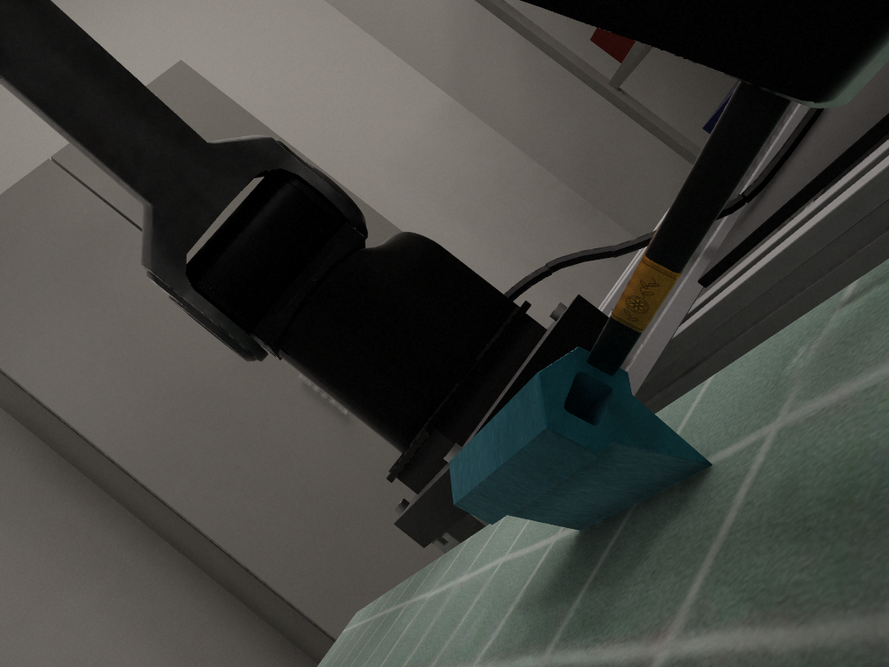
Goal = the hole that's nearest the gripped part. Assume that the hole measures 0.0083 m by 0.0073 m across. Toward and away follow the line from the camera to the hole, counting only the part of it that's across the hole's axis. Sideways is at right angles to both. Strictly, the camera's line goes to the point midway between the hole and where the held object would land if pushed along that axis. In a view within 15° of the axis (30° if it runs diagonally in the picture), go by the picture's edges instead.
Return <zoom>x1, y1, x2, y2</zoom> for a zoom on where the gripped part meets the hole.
<zoom>530, 260, 750, 480</zoom>
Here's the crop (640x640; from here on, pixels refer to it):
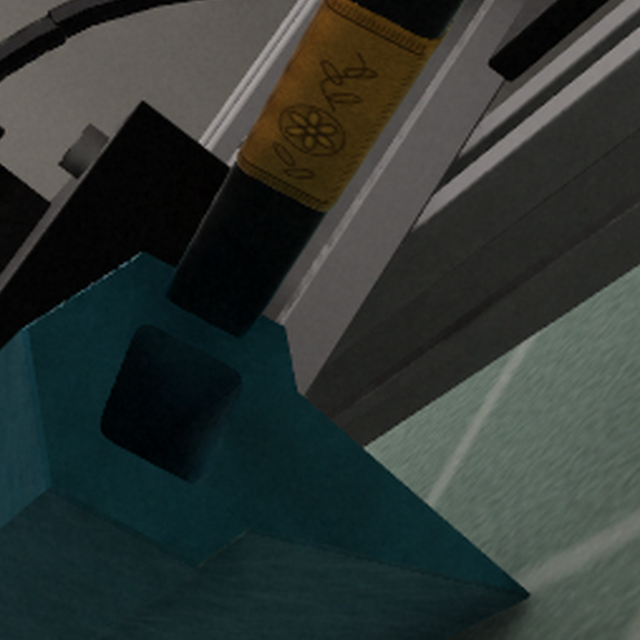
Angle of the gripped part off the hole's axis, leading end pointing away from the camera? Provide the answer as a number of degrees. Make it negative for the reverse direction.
7.8
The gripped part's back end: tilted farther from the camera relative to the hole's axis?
no
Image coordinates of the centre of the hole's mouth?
(171, 403)
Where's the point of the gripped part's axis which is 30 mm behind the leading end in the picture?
(373, 30)
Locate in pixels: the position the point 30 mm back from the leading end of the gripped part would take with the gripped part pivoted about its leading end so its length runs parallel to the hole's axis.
(488, 47)
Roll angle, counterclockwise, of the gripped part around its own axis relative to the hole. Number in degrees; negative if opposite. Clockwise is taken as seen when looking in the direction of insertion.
-6.3
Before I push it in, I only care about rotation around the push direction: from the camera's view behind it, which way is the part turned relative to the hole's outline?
Clockwise
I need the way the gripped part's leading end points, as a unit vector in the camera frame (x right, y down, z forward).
[-0.07, 0.42, 0.90]
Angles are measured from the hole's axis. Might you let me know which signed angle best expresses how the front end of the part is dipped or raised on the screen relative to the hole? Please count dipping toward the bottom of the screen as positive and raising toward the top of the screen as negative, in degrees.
+7.9°
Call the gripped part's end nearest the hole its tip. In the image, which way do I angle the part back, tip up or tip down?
Tip up
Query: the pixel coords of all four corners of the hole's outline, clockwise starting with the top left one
(139, 318), (247, 375), (204, 491), (94, 433)
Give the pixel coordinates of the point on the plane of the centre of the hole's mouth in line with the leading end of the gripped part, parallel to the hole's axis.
(192, 309)
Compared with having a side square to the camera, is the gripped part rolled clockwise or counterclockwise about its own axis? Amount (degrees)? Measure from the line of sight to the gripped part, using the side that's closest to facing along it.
counterclockwise, 2.0°
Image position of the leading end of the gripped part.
(223, 282)
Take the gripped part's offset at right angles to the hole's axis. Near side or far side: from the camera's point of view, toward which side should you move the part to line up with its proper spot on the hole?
Near side
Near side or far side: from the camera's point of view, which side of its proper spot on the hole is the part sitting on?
Far side
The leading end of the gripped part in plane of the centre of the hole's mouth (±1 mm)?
no
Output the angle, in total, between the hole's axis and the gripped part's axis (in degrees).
11.1°
